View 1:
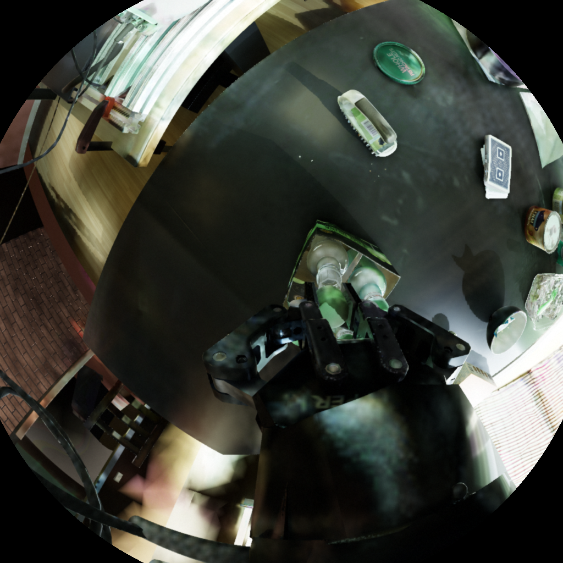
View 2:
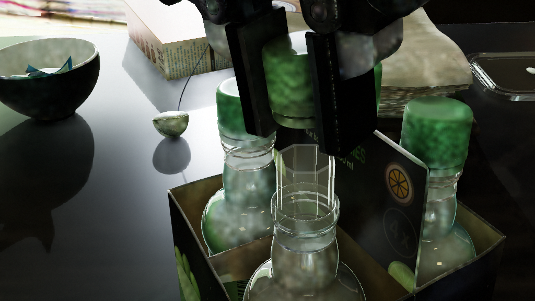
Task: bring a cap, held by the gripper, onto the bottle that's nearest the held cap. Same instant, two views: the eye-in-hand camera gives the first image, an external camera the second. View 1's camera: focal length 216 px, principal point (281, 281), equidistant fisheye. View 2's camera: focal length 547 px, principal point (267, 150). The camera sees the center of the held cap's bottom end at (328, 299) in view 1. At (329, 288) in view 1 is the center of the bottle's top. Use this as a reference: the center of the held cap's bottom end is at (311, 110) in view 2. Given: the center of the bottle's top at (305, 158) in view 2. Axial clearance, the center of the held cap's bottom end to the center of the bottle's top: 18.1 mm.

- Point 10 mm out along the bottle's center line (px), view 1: (330, 294)
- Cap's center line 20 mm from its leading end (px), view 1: (331, 312)
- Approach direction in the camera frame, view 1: [0.17, -0.43, 0.89]
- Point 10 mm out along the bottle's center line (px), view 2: (305, 131)
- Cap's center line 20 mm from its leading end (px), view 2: (303, 50)
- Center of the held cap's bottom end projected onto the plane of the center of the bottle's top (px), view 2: (310, 159)
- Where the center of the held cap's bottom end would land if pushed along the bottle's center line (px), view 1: (327, 289)

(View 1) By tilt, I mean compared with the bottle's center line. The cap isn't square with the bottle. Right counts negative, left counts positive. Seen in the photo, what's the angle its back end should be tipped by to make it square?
7°

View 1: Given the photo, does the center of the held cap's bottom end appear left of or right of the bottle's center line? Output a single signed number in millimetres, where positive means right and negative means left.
-1.9

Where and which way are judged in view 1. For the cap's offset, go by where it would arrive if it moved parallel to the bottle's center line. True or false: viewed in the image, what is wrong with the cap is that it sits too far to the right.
False

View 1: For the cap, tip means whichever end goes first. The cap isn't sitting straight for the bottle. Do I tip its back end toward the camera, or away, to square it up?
Away

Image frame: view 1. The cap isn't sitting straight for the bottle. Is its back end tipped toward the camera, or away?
Toward

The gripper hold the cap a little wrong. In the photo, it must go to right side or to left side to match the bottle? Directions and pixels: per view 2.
Left side

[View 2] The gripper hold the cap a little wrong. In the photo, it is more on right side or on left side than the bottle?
Right side
